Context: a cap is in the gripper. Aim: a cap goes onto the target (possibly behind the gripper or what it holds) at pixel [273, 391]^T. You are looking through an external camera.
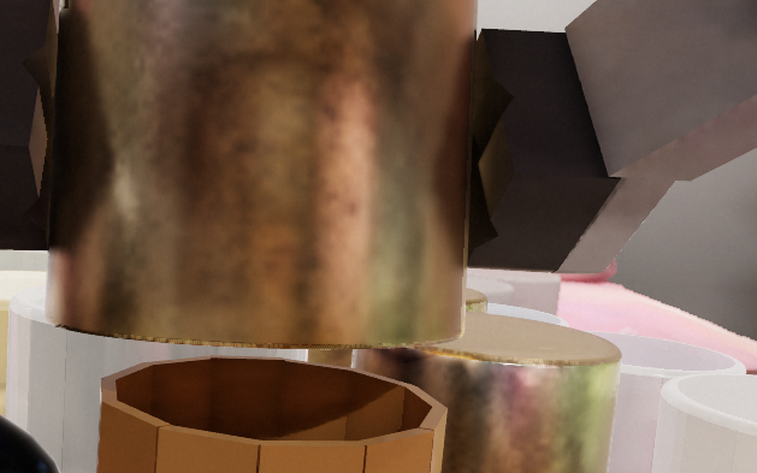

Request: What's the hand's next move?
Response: Swing the cap's back end 5° closer to the camera, pivoting on its bottom. Move the cap 2.0 mm right. Then guide it straight on.
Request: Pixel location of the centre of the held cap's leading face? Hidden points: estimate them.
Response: [257, 325]
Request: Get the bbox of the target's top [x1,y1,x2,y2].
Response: [99, 355, 444, 444]
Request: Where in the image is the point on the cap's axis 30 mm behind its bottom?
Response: [269, 15]
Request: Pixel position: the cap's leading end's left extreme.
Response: [50, 317]
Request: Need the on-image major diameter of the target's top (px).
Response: 347 px
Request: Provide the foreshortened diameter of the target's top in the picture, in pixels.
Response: 89 px
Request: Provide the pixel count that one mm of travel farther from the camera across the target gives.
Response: 2.5
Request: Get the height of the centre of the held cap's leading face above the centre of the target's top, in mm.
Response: 6.6 mm
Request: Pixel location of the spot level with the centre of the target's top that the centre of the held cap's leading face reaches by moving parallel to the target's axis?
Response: [252, 390]
